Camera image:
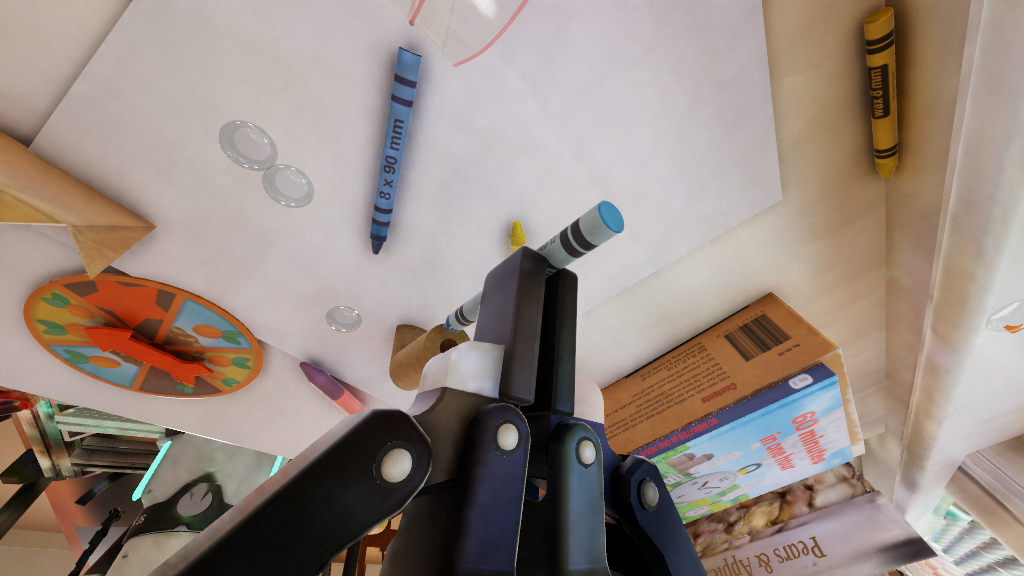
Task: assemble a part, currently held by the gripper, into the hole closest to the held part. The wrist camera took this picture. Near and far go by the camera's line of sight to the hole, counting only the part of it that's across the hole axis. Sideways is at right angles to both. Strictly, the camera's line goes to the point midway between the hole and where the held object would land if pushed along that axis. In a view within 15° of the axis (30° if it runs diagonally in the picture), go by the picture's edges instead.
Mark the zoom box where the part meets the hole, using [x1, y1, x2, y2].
[400, 290, 500, 390]
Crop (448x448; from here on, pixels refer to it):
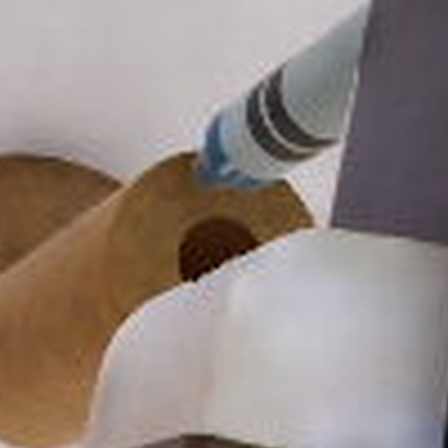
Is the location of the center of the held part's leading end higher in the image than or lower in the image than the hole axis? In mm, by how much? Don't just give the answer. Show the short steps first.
Leading end at (205, 174), hole at (221, 261)
Gap along the axis ≈ 2.8 mm
Pushed straight in, it lands at (194, 181)
Its miss has a component of 82.7 px up in the image
Scale that way ≈ 10.46 px/mm
Offset = 82.7 / 10.46 = 7.9 mm
So: 7.9 mm higher
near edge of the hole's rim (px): (184, 284)
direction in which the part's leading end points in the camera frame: [-0.55, 0.36, 0.76]
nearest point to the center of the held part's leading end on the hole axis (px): (233, 255)
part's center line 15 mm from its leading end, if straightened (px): (275, 128)
